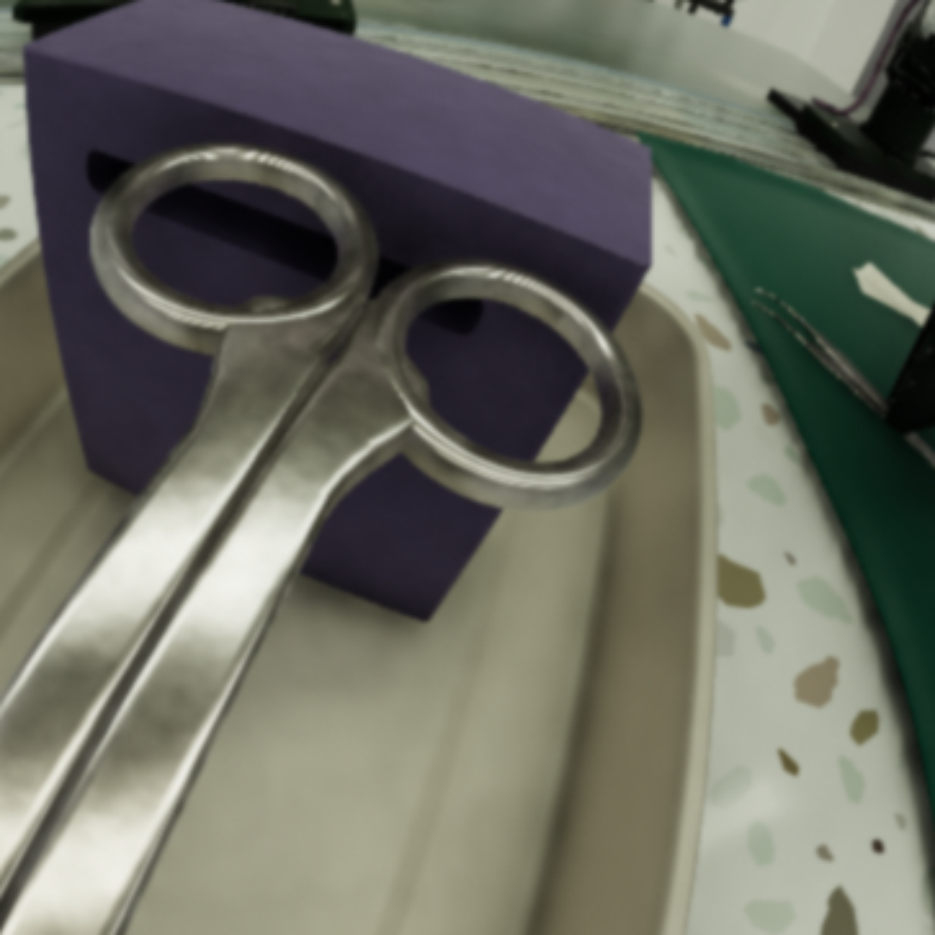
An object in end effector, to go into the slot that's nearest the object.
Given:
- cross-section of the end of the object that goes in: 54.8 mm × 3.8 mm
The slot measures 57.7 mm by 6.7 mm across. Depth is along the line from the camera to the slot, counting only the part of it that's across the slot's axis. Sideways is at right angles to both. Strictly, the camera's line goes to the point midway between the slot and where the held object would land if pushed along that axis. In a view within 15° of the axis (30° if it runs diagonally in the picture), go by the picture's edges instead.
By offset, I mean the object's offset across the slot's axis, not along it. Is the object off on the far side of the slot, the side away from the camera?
No
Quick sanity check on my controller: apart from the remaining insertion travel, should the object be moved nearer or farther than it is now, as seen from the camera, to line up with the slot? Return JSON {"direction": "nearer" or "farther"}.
{"direction": "farther"}
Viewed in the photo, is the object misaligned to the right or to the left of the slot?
Right
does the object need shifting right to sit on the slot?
no
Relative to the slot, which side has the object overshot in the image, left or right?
Right
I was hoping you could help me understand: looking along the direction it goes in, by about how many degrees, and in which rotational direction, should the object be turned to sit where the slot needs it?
5° counterclockwise
